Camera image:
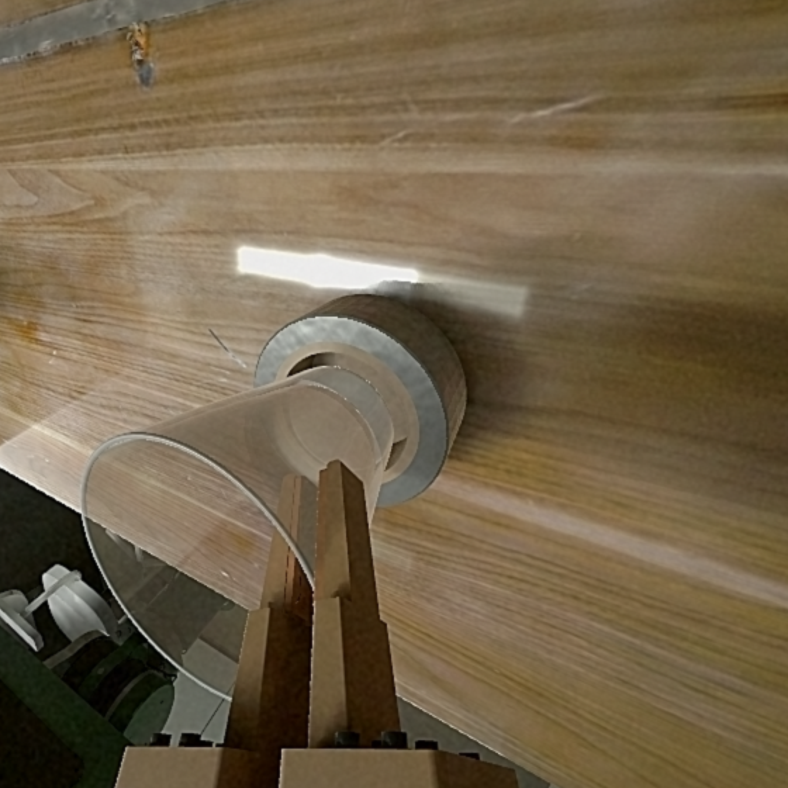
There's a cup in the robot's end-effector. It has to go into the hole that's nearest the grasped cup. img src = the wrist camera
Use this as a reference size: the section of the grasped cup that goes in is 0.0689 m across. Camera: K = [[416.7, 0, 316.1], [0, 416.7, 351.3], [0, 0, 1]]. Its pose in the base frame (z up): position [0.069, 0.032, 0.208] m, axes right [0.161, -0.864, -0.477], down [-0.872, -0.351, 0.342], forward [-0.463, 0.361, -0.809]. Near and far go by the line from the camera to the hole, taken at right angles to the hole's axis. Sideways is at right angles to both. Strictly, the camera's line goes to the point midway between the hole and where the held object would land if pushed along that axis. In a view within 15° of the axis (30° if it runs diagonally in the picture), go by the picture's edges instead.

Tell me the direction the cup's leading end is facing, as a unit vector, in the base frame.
[-0.06, 0.01, -1.00]

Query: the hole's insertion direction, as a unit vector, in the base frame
[0.00, 0.00, -1.00]

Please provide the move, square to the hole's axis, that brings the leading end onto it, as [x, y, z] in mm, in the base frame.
[-0.1, 0.3, 0.0]

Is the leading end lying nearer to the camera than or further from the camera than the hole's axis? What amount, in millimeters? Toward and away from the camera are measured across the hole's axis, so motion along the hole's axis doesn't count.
0 mm

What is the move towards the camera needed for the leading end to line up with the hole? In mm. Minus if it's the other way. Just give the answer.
0

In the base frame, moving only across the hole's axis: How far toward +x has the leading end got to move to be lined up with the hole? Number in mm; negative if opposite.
0

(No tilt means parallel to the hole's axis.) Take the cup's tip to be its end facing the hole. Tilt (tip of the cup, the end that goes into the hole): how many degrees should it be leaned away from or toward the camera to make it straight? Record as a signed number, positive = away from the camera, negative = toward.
-3°

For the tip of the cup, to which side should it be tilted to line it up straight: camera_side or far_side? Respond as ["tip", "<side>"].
["tip", "camera_side"]

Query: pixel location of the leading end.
[337, 420]

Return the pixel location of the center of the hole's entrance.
[339, 417]

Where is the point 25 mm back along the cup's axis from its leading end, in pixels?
[314, 444]

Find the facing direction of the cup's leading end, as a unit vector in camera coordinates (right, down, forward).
[0.46, -0.30, 0.84]

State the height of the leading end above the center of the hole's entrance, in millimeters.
3 mm

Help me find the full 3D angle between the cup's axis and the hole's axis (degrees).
3°
